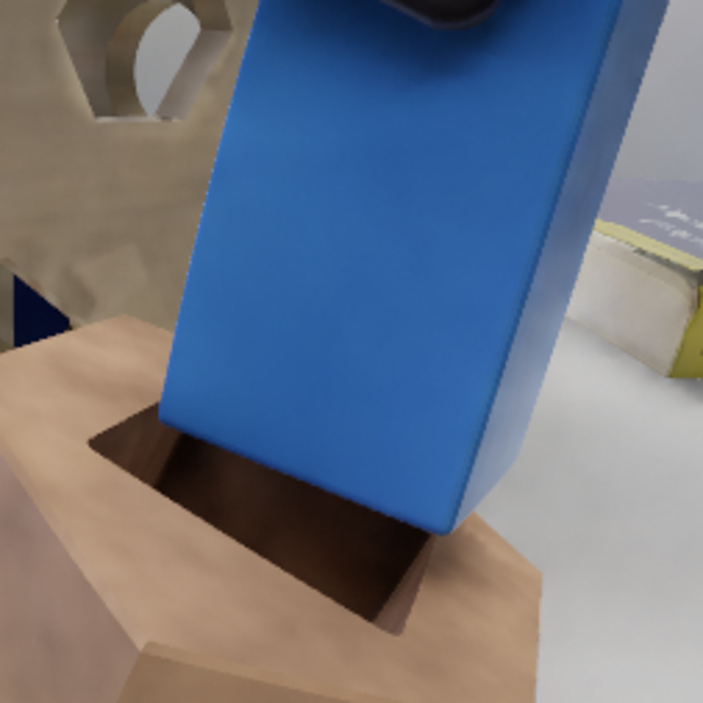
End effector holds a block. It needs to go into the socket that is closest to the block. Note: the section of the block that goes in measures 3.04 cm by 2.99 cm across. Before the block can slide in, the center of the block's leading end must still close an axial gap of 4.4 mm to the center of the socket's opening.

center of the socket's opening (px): x=288, y=484
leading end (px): x=352, y=445
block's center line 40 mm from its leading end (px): x=470, y=61
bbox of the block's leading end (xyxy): [151, 378, 518, 544]
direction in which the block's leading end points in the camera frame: [-0.30, 0.88, 0.36]
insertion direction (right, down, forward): [-0.52, 0.78, 0.35]
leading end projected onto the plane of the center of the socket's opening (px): x=332, y=480
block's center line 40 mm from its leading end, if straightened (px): x=566, y=104
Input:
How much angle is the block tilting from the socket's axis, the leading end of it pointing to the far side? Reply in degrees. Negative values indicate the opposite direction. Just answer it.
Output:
-1
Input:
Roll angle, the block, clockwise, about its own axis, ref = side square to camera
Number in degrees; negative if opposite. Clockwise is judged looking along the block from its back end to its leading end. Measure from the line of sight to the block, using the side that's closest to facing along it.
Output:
18
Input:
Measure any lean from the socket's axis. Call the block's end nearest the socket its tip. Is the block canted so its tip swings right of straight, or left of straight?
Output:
Right
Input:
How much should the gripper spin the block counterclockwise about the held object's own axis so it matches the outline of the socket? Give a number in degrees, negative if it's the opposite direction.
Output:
10
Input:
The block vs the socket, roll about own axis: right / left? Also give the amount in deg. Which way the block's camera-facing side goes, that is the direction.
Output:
left, 10 degrees
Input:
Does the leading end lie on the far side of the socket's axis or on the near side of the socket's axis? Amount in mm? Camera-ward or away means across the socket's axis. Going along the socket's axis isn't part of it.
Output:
far side, 6.8 mm
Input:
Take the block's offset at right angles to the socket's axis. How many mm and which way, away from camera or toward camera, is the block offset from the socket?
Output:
6.8 mm away from the camera.
